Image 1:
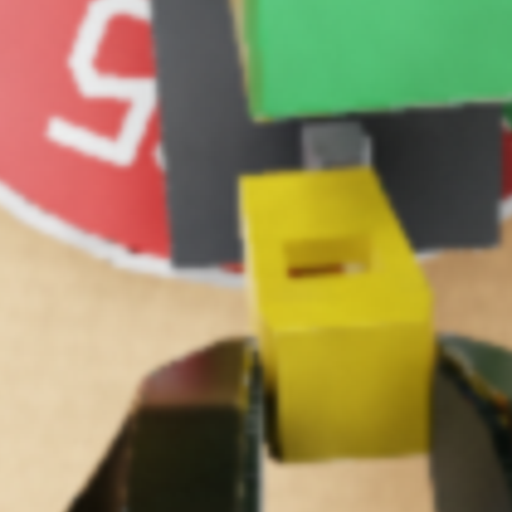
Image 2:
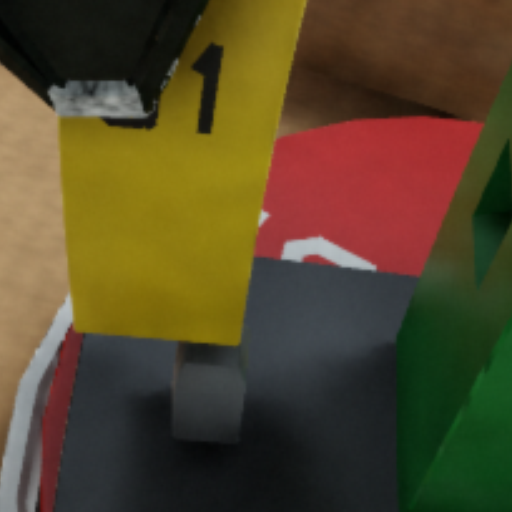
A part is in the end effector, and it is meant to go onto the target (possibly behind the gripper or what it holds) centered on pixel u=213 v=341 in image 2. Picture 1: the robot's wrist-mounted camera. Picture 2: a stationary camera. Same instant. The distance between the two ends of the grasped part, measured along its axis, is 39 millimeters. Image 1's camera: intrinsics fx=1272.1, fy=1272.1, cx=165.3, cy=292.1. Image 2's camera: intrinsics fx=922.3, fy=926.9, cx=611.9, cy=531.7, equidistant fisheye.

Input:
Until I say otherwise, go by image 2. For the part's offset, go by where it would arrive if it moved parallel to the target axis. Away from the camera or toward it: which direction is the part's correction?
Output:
Toward the camera.
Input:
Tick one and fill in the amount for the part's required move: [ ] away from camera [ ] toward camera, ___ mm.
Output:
Toward camera, 4.7 mm
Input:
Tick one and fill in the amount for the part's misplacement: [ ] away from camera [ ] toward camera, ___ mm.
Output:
Away from camera, 4.7 mm
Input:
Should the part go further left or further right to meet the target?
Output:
right
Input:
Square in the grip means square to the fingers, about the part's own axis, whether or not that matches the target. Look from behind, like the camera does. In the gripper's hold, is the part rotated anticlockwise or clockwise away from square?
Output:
It's rotated anticlockwise by 2 degrees.
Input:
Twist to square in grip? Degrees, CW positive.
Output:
+2°
